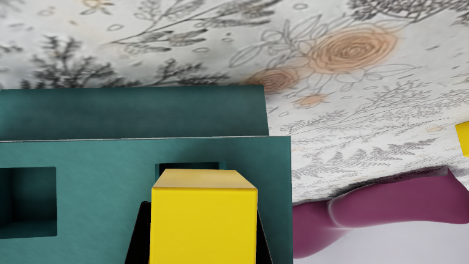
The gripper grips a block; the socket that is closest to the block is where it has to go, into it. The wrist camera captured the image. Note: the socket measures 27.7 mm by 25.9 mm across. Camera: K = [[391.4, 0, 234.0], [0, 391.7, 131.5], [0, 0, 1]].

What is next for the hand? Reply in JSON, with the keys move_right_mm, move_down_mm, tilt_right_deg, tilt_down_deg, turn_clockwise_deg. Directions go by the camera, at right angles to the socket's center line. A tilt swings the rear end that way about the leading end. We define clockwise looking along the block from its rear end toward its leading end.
{"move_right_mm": -2.9, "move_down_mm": -1.4, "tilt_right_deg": 2, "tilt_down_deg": 0, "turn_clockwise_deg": -3}
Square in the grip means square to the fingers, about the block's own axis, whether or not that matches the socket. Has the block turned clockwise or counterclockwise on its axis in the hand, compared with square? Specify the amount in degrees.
clockwise, 1°
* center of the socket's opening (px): (191, 195)
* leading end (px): (199, 202)
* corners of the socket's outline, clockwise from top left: (154, 163), (226, 161), (227, 227), (156, 231)
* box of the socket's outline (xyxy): [154, 161, 227, 231]
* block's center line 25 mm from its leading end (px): (201, 216)
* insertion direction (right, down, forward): [-0.14, 0.01, 0.99]
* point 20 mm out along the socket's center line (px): (193, 204)
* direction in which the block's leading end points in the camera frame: [-0.11, 0.00, 0.99]
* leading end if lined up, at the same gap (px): (192, 198)
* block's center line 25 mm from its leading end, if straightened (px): (203, 215)
